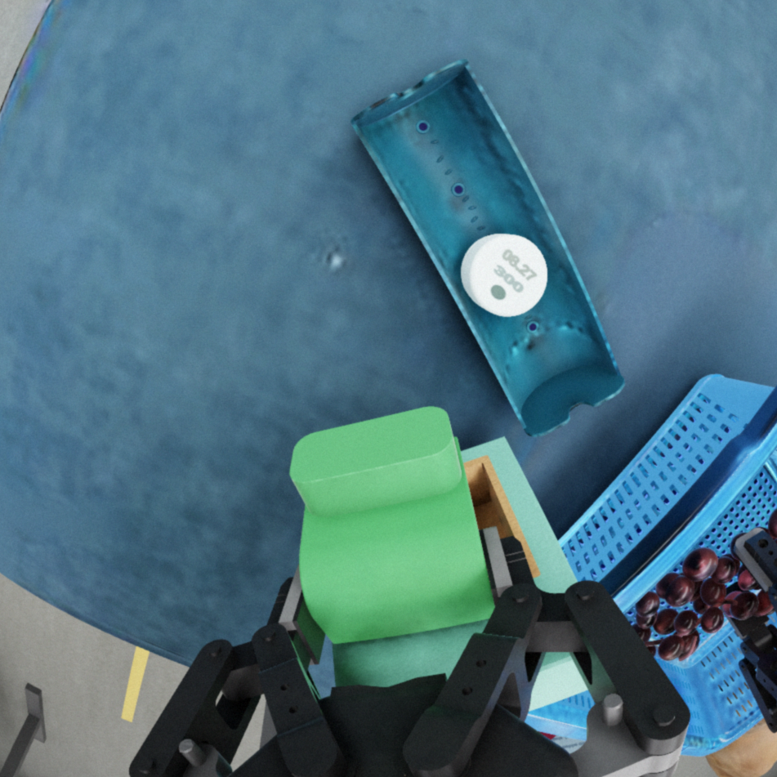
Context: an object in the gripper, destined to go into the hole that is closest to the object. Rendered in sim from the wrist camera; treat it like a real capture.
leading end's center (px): (407, 567)
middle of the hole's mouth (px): (430, 535)
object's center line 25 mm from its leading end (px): (392, 530)
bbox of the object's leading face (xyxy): [332, 496, 496, 644]
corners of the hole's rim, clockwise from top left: (351, 503), (482, 462), (528, 571), (365, 620)
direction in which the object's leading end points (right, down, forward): [0.25, 0.82, 0.51]
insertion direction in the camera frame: [0.28, 0.81, 0.51]
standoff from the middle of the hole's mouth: 5.6 mm
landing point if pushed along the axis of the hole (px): (411, 574)
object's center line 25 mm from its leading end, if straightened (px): (390, 531)
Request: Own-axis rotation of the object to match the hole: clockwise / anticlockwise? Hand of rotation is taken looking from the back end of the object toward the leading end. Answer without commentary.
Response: anticlockwise
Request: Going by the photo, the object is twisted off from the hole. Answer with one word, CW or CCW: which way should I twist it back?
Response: CCW
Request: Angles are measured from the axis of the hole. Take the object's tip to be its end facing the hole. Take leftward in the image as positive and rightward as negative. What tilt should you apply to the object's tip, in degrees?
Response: -2°
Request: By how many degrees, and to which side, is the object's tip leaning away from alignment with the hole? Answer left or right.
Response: 2 degrees, left
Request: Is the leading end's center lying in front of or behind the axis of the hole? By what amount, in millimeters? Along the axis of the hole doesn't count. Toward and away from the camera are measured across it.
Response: 15.6 mm in front
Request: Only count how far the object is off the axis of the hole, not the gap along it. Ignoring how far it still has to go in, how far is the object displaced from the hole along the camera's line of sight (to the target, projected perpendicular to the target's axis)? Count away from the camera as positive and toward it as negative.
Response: -15.6 mm
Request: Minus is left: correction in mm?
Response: 14.2 mm
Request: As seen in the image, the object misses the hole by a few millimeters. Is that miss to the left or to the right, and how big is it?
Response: To the left, 14.2 mm
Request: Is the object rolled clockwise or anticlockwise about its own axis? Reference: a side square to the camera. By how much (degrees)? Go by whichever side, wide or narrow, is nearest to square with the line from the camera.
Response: 15° clockwise
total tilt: 2°
